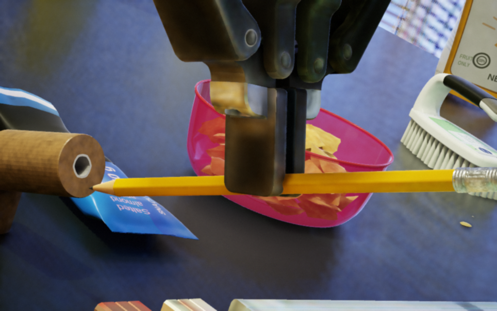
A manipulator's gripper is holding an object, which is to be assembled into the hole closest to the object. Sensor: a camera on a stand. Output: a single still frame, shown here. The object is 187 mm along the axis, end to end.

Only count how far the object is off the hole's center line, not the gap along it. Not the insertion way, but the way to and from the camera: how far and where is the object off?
3.5 mm too close to the camera
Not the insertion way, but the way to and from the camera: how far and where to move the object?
3.5 mm farther from the camera
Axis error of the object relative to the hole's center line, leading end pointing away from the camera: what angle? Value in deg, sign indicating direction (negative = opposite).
0.0
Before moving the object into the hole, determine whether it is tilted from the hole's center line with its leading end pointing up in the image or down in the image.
down
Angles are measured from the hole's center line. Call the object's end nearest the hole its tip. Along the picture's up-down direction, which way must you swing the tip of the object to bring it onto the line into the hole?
Upward
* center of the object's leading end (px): [89, 188]
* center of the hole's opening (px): [82, 166]
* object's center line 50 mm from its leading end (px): [183, 186]
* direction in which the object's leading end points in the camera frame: [-0.76, 0.03, 0.64]
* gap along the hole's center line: 8.9 mm
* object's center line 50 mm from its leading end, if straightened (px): [183, 197]
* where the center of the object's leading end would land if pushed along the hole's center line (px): [73, 186]
